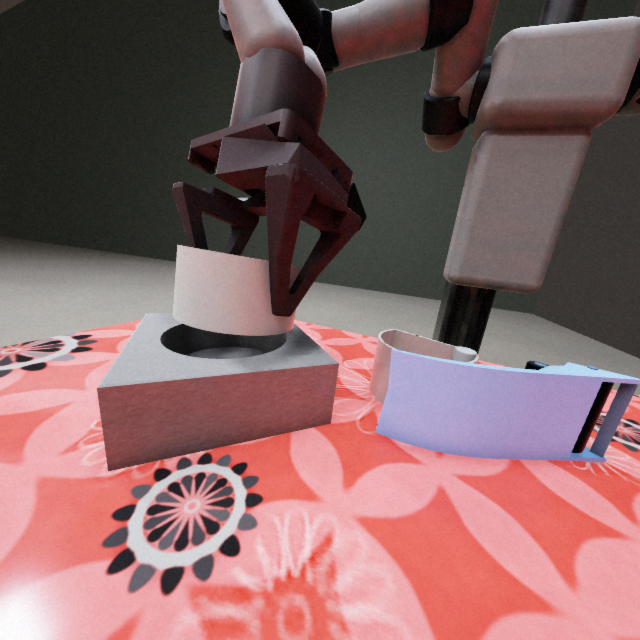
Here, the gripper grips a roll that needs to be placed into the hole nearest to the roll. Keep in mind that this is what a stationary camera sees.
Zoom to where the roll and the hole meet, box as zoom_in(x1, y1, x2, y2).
zoom_in(100, 220, 340, 460)
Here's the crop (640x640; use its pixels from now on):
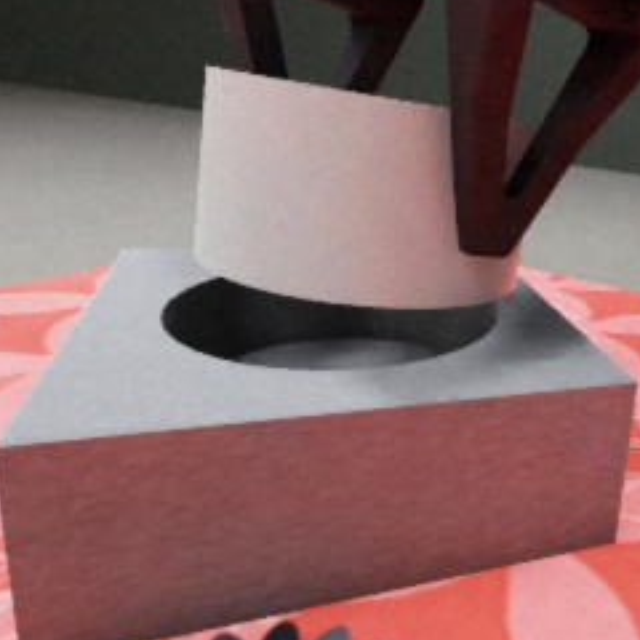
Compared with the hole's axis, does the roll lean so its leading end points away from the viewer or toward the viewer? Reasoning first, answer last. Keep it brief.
If it were straight, the roll would be seen about 74° from end-on
It's seen about 77° from end-on
Its back end leans 77 - 74 = 3° away from the viewer, so its leading end points toward the viewer
Answer: toward
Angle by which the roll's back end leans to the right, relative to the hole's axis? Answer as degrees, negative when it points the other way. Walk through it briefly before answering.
Leading end at (366, 263)
30 mm back along its center line: (379, 154)
If it were straight, that would be at (369, 154)
The difference has a component of 10.0 px to the right
At about 3.95 px/mm, that's 10.0 / 3.95 = 2.5 mm
Its back end leans asin(2.5 / 30) = 5° that way, so its leading end points to the left
Answer: 5
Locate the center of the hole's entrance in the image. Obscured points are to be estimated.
(342, 305)
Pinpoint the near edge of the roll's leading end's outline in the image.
(369, 306)
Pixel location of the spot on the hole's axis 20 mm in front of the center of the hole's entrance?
(343, 233)
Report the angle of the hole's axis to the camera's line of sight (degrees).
71
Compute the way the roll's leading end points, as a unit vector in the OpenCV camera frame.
[-0.17, 0.97, 0.19]
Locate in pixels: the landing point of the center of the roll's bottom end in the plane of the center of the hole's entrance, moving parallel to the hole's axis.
(365, 300)
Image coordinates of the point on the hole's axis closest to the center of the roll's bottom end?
(343, 266)
